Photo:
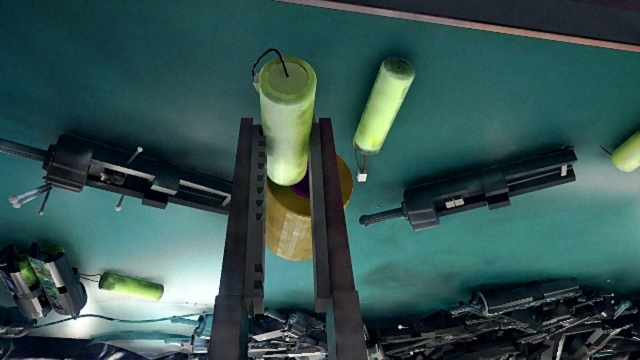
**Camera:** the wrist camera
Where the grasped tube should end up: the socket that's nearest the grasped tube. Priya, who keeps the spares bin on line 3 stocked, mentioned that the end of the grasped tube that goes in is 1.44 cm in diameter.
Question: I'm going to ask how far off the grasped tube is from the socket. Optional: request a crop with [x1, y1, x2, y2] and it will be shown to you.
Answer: [180, 0, 380, 200]
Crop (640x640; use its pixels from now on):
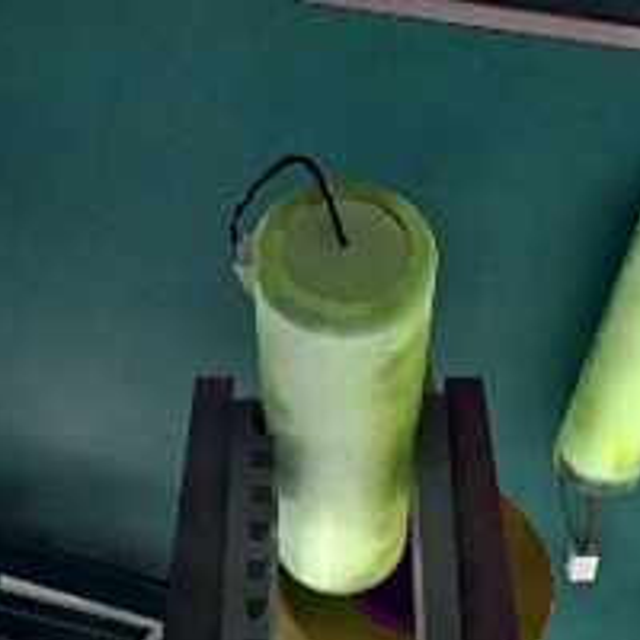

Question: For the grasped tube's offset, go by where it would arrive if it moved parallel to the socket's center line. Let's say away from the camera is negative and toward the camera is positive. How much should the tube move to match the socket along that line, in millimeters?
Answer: -1.8 mm

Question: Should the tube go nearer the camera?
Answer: No

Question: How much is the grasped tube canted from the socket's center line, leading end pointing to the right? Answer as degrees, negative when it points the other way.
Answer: +4

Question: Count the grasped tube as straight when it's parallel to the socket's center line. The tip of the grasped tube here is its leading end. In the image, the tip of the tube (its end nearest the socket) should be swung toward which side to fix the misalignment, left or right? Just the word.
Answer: left

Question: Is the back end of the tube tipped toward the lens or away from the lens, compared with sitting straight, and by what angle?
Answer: Toward the lens, 10°

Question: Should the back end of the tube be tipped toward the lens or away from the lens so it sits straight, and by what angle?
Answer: Away from the lens, 10°
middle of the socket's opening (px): x=417, y=569
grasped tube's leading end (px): x=340, y=539
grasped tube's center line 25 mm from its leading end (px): x=341, y=423
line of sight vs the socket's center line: 35 degrees
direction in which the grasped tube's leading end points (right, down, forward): [-0.08, 0.42, 0.91]
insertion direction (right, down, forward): [-0.19, 0.55, 0.82]
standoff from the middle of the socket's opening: 4.4 mm
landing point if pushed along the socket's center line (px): x=335, y=561
